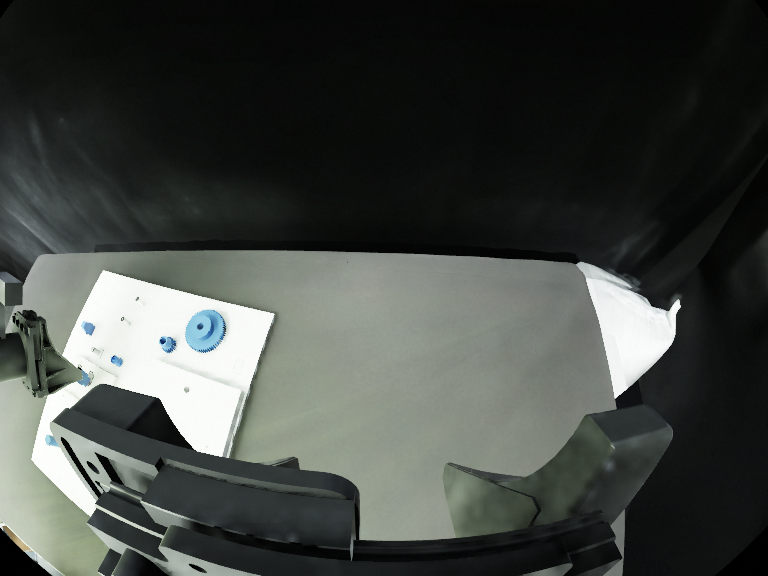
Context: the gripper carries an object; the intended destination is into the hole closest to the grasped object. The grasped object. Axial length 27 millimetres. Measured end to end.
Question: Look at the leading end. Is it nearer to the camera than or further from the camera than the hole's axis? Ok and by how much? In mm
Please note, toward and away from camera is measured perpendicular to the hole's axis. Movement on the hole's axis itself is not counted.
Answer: Unclear from this view: somewhere between 14 mm nearer and 3 mm nearer. I'd look again from closer, or from another side.
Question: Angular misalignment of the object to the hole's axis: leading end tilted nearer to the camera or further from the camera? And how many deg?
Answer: Unclear from this view: probably between 12.0° nearer and 19.0° further. A closer look or another angle would help.
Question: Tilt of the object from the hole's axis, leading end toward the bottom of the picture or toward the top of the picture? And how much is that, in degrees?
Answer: Can't tell exactly from this view: probably between 8.0° up and 23.0° down. I'd look again from closer, or from another side.
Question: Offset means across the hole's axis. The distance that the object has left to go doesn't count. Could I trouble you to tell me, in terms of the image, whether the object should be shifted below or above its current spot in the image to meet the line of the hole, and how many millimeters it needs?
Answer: Above, 7 mm
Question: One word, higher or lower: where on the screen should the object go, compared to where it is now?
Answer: higher
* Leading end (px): (87, 382)
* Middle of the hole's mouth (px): (89, 378)
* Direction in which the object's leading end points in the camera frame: [-0.01, 0.68, 0.73]
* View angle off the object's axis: 53.5°
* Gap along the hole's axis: 7 mm
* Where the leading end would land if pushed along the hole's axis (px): (90, 383)
